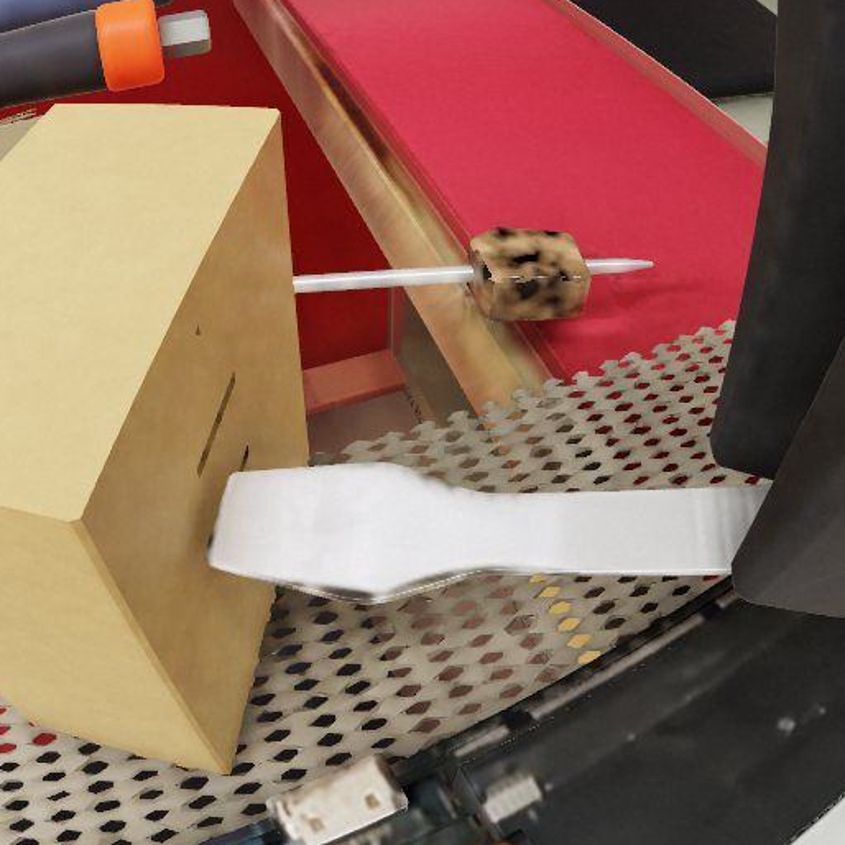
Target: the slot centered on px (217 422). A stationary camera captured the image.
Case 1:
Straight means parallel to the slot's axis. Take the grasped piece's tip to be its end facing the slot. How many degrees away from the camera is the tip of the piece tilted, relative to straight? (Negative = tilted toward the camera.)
5°
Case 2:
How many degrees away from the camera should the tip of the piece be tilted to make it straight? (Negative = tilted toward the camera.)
-5°
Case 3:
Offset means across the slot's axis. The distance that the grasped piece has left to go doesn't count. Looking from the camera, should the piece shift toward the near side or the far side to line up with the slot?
Far side
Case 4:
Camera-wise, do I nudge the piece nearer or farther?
farther
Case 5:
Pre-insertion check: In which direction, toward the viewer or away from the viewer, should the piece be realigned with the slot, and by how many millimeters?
Away from the viewer, 1.6 mm
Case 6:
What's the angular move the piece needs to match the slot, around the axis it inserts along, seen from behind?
14 degrees clockwise
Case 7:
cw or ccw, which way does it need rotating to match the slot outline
cw
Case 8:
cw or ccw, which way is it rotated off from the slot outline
ccw
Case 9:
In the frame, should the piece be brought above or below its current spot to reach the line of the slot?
Above
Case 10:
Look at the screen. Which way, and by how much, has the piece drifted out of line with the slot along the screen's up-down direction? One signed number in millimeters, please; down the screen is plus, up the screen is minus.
+9.7 mm
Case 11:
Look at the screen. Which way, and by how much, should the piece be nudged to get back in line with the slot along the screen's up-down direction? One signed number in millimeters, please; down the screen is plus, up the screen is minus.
-9.7 mm
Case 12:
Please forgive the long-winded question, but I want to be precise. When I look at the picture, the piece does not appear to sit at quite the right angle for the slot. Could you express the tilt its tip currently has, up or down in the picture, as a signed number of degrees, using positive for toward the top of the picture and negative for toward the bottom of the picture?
-6°
